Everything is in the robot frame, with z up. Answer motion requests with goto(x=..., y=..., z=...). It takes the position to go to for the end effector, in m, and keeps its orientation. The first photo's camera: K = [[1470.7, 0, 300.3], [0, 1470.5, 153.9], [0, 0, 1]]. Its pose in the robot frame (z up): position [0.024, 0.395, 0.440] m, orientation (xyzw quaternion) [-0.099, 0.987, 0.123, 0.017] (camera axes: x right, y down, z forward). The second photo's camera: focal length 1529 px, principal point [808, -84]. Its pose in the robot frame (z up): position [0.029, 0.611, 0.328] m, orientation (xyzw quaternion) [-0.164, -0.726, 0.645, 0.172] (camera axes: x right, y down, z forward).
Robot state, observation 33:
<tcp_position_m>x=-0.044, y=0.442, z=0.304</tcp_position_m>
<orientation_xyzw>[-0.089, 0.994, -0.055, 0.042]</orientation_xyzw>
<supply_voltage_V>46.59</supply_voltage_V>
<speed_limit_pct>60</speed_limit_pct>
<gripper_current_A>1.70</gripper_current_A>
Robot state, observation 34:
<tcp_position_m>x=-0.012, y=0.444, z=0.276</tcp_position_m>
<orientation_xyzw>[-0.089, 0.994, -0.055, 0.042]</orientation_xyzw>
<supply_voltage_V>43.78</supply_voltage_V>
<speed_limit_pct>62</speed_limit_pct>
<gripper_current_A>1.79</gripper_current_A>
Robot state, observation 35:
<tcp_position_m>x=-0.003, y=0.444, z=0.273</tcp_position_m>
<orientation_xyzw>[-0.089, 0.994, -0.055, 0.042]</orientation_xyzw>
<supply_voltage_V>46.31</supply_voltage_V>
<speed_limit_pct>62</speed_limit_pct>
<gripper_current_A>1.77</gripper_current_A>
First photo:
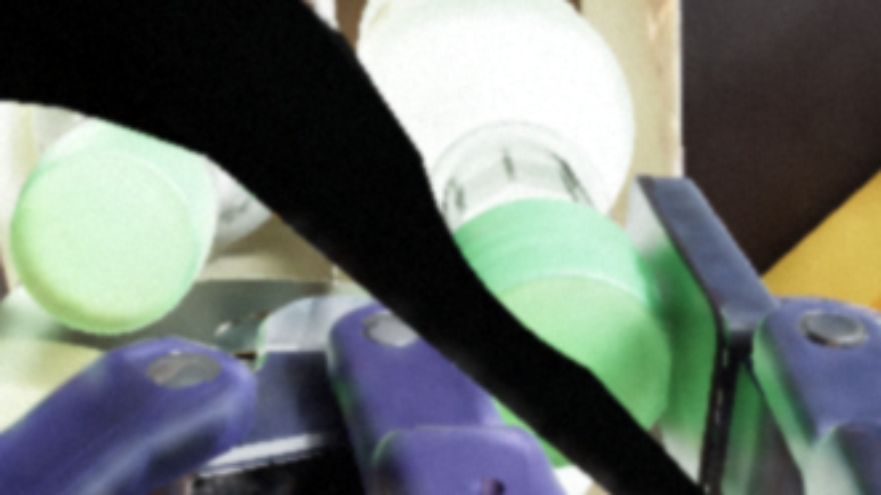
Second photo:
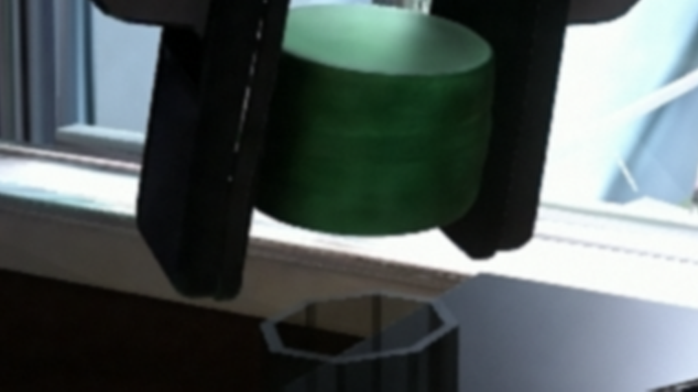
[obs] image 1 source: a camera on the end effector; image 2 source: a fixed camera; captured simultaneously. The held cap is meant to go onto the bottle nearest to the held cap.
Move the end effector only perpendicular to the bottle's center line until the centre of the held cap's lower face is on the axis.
goto(x=-0.003, y=0.444, z=0.273)
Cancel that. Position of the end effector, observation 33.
x=-0.044, y=0.442, z=0.304
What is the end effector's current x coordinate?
-0.003
